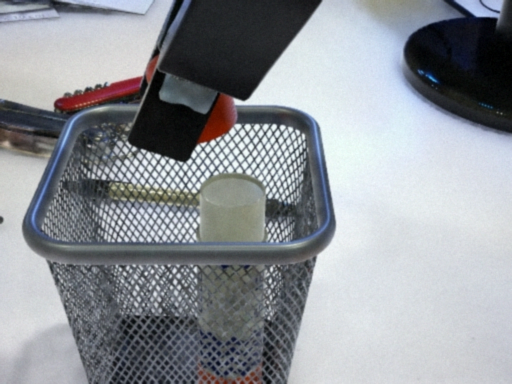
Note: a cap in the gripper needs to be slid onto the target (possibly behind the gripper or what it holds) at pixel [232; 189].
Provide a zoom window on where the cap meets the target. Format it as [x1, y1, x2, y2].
[70, 30, 320, 280]
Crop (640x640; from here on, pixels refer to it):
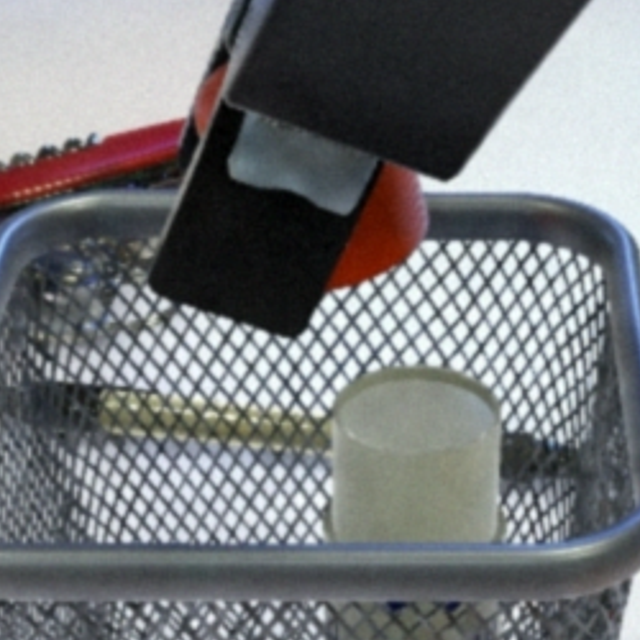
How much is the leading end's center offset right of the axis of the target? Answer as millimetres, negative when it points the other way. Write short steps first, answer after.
Leading end at (331, 236), target at (416, 407)
Gap along the axis ≈ 20.9 mm
Pushed straight on, it lands at (334, 367)
Its miss has a component of 82.7 px left
Scale that way ≈ 7.11 px/mm
Offset = 82.7 / 7.11 = 11.6 mm
Final answer: -11.6
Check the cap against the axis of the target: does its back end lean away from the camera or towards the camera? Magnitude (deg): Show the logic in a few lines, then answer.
Leading end at (331, 236)
10 mm back along its center line: (315, 175)
If it were straight, that would be at (330, 170)
The difference has a component of 2.9 px towards the camera
At about 3.27 px/mm, that's 2.9 / 3.27 = 0.9 mm
Its back end leans asin(0.9 / 10) = 5° that way, so its leading end points away from the camera
Final answer: 5 deg towards
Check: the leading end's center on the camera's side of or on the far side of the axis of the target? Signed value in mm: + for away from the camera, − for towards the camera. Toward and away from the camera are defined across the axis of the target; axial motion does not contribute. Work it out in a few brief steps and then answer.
Leading end at (331, 236), target at (416, 407)
Gap along the axis ≈ 20.9 mm
Pushed straight on, it lands at (334, 367)
Its miss has a component of 40.9 px away from the camera
Scale that way ≈ 3.75 px/mm
Offset = 40.9 / 3.75 = 10.9 mm
Final answer: 10.9
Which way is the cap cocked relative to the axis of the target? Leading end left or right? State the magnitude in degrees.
12 deg right
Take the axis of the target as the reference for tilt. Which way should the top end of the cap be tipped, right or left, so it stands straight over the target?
It should be tipped right.
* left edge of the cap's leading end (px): (235, 253)
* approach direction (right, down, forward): [-0.02, 0.84, 0.54]
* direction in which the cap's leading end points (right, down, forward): [0.17, 0.77, 0.61]
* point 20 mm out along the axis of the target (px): (418, 281)
